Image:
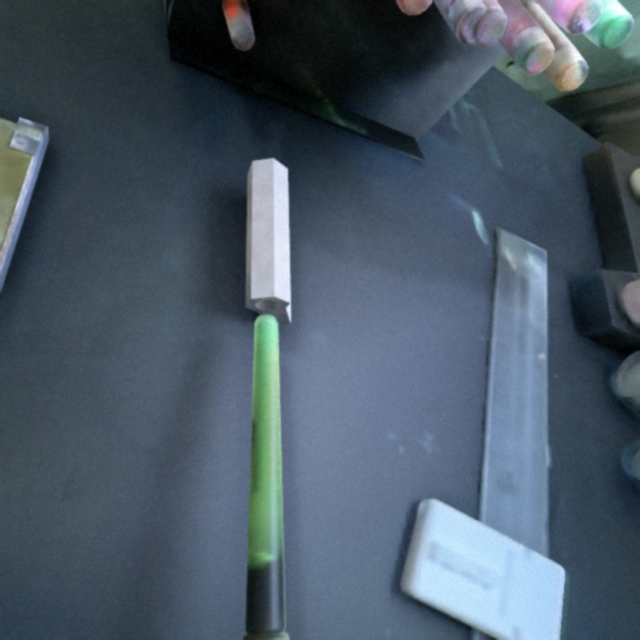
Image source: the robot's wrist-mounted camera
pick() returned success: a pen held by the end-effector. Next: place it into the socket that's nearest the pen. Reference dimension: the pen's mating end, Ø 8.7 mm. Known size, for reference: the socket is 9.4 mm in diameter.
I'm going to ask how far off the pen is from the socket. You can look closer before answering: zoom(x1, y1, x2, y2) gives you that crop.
zoom(200, 240, 340, 380)
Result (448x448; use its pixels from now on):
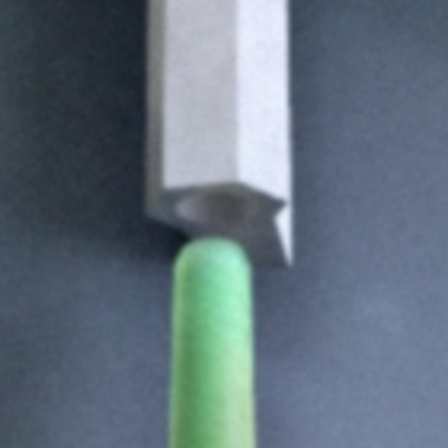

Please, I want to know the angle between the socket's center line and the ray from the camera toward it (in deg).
68°

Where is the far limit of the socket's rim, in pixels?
[217, 224]

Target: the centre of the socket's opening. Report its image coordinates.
[217, 209]

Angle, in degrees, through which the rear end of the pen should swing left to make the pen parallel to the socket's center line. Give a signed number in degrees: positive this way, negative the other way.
0

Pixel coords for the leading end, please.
[212, 249]

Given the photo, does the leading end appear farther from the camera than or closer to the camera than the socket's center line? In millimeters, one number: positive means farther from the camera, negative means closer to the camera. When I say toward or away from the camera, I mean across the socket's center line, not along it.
-3.2

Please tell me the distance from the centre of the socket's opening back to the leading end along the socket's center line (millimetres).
6.1 mm

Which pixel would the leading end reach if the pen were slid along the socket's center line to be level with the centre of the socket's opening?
[212, 198]

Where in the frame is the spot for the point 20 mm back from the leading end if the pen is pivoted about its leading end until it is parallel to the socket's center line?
[213, 429]

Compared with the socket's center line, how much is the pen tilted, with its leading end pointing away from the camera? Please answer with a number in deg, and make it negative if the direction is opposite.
10

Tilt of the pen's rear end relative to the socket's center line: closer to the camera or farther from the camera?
closer

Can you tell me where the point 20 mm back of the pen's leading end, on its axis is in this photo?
[212, 418]

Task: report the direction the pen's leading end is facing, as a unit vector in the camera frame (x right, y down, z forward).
[-0.06, -0.86, 0.51]
